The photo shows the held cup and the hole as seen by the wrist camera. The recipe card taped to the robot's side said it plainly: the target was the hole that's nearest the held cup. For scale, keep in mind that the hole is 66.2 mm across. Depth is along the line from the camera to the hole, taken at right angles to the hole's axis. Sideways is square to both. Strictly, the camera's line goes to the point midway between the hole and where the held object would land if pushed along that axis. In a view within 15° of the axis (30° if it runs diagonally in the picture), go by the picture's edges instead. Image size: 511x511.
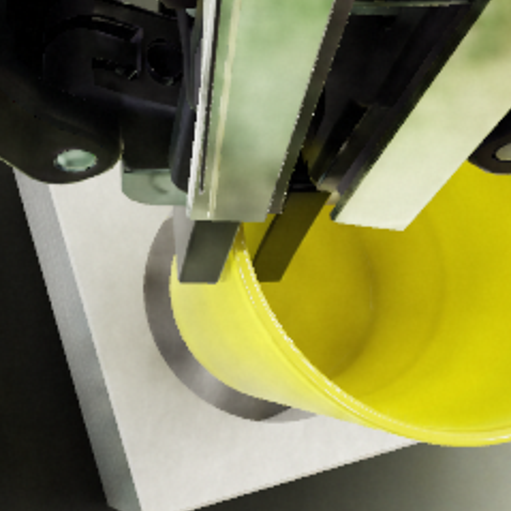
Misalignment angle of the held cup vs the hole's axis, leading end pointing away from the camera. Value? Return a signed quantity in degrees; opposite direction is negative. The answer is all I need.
-3

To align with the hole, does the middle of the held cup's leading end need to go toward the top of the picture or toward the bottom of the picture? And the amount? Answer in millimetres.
0.2 mm up

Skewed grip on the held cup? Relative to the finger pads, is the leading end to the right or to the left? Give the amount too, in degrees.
8 deg left
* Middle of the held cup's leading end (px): [274, 291]
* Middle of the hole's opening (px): [271, 292]
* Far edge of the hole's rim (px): [383, 241]
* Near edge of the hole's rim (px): [156, 345]
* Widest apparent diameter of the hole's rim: 261 px
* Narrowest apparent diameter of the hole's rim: 247 px
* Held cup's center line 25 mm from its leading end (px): [314, 273]
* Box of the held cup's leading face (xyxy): [169, 188, 376, 399]
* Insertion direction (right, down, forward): [-0.07, 0.15, 0.99]
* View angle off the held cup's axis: 23 deg
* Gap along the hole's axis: 2.0 mm
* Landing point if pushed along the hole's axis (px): [271, 293]
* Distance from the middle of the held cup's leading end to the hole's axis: 0.2 mm
